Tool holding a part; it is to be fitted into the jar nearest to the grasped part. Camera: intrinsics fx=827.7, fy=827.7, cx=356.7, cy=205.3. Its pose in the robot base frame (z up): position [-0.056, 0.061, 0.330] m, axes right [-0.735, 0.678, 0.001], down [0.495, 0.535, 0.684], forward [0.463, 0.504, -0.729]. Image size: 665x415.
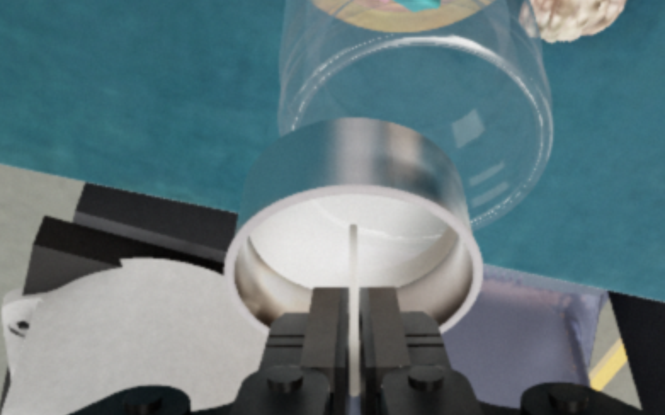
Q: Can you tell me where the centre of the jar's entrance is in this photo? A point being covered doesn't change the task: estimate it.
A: (416, 150)
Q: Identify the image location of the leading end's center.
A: (353, 204)
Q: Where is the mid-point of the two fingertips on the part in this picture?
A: (354, 350)
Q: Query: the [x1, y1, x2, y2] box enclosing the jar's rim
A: [296, 46, 537, 235]
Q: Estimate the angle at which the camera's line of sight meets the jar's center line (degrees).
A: 40°
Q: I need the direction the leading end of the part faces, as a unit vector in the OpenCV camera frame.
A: [-0.01, -0.70, 0.72]
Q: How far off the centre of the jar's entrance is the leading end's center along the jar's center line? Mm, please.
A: 14.7 mm
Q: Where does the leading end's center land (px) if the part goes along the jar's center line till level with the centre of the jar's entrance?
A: (353, 160)
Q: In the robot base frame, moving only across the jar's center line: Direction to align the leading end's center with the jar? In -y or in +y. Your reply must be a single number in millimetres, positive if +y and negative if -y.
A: +7.6
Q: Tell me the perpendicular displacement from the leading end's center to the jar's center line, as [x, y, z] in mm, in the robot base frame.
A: [-12.4, 7.6, 0.0]
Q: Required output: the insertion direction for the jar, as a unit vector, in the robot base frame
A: [0.00, 0.00, -1.00]
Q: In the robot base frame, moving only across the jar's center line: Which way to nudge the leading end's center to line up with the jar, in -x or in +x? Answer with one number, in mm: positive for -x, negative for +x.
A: +12.4
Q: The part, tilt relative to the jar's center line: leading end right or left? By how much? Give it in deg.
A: 0°
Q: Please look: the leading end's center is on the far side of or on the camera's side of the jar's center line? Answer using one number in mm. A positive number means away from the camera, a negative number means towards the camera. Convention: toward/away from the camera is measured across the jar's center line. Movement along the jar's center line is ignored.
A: +2.1
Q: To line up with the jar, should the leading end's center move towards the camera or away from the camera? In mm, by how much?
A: towards, 2.1 mm
